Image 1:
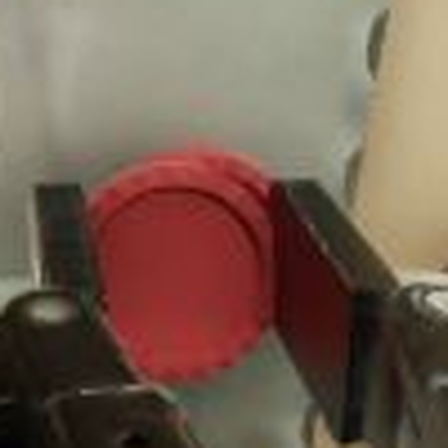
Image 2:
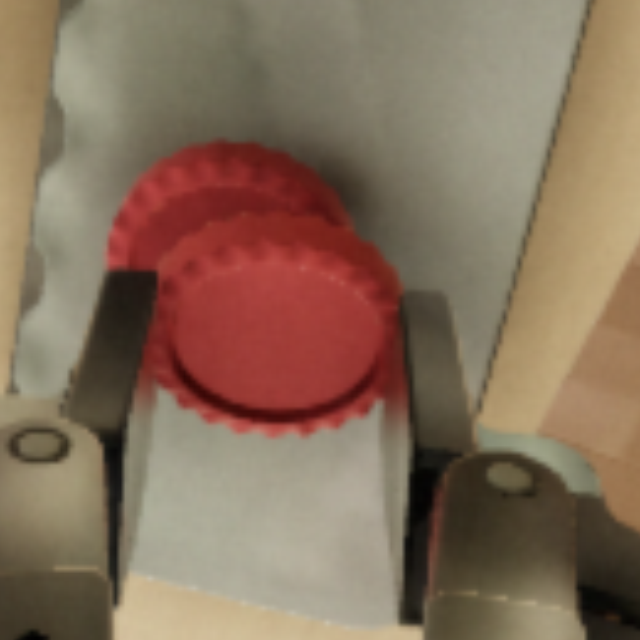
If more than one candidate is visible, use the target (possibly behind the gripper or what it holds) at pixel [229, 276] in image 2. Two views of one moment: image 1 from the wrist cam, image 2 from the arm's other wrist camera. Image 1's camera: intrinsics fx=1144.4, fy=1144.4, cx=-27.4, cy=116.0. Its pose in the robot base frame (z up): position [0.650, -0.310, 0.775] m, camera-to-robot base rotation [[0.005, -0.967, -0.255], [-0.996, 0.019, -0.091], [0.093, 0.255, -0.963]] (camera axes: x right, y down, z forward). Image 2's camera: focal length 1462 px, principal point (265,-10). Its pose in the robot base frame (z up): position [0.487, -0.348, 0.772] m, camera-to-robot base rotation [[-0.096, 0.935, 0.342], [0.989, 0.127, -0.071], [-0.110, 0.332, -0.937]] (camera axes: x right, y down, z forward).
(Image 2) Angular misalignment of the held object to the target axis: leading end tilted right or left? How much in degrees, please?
left, 6.2 deg
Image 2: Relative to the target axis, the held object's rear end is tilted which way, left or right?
right
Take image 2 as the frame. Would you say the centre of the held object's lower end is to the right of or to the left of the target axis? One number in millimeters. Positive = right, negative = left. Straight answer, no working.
+6.7
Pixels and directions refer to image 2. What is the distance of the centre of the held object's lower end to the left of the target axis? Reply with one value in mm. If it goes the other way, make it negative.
-6.7
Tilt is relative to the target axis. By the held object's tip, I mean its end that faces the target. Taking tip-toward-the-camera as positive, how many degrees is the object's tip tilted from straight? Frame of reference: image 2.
11.4 degrees
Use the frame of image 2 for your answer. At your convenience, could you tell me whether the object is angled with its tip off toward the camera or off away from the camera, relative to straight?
Toward
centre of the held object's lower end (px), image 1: (168,267)
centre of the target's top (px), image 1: (201,254)
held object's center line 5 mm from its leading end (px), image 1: (174,273)
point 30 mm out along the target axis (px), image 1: (266,339)
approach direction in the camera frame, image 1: [-0.09, -0.25, 0.96]
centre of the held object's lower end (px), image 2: (276,309)
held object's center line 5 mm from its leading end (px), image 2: (275,339)
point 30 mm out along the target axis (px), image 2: (191,421)
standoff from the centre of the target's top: 5.5 mm
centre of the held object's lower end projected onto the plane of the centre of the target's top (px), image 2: (281,285)
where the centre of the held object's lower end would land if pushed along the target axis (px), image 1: (159,253)
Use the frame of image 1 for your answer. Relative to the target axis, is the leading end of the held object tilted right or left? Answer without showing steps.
right
